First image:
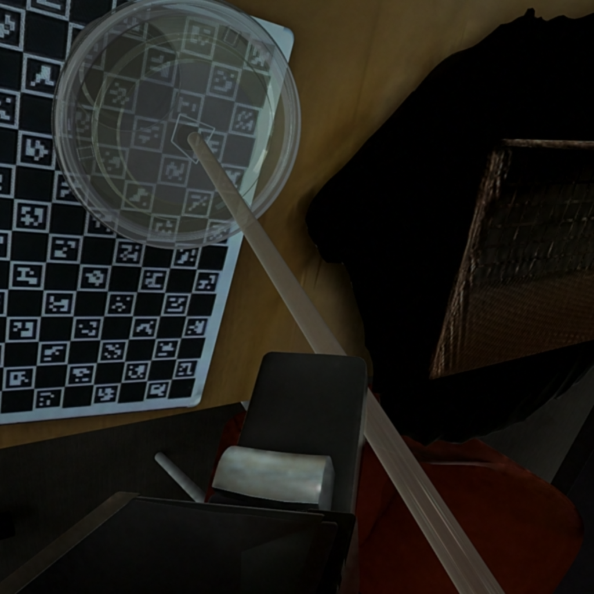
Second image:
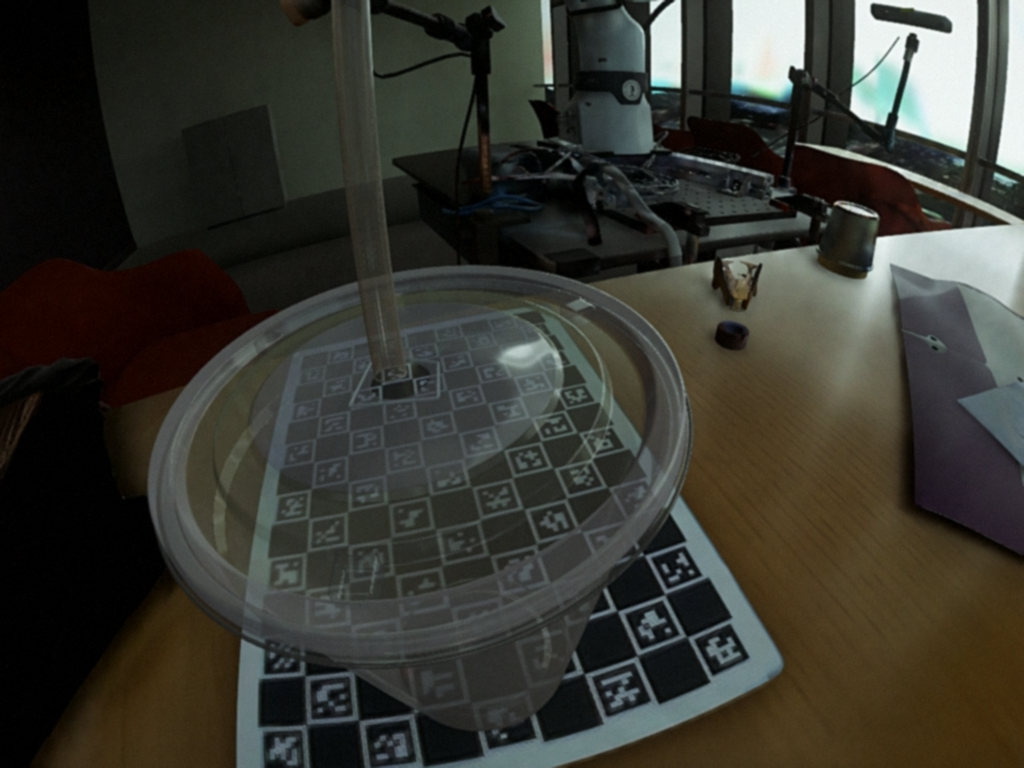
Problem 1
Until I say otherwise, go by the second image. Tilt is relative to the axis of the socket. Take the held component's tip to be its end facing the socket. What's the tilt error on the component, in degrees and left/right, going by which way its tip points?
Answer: 2.8° left

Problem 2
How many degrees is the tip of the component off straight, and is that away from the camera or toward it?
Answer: 6.0°, toward the camera
